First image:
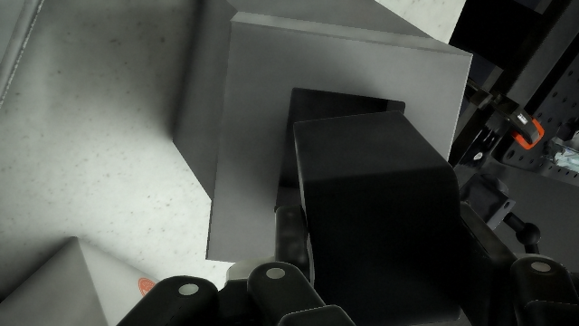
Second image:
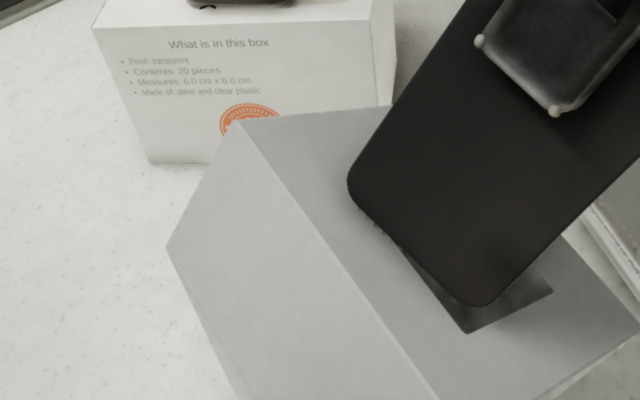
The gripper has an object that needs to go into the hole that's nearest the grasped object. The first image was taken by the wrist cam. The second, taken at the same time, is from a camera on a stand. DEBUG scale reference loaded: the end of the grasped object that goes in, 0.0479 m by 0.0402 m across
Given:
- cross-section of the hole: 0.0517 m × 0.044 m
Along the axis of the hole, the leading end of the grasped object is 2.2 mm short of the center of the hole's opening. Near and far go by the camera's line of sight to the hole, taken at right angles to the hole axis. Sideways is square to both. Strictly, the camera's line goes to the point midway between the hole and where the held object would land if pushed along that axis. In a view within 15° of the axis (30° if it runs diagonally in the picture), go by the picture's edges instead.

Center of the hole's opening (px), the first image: x=338, y=158
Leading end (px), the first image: x=349, y=171
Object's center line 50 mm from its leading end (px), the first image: x=370, y=224
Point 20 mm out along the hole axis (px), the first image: x=344, y=175
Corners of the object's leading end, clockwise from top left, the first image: x=292, y=125, x=397, y=113, x=402, y=213, x=303, y=224
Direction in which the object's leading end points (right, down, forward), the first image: [-0.03, -0.32, 0.95]
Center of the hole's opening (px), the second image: x=452, y=236
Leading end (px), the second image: x=438, y=223
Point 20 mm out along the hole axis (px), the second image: x=496, y=187
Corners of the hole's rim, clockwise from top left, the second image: x=344, y=177, x=441, y=159, x=555, y=292, x=465, y=335
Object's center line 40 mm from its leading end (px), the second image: x=530, y=115
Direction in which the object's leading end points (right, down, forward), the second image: [-0.45, 0.66, 0.60]
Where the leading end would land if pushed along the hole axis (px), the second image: x=433, y=229
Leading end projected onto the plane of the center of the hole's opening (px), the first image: x=348, y=169
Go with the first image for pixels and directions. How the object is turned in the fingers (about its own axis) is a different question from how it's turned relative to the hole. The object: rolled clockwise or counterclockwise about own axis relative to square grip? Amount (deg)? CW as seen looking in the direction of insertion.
Counterclockwise, 6°
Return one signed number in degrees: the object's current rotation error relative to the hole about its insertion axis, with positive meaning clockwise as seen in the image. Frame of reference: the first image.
-14
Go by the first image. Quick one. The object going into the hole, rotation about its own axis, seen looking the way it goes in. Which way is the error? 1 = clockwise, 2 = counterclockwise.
2
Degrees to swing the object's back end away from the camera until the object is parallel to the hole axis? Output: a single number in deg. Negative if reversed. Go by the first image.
0
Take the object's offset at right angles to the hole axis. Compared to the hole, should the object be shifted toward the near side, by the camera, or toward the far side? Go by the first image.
Toward the near side, 5.6 mm.
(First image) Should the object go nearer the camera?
Yes
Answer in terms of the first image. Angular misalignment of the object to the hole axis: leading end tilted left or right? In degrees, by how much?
0°
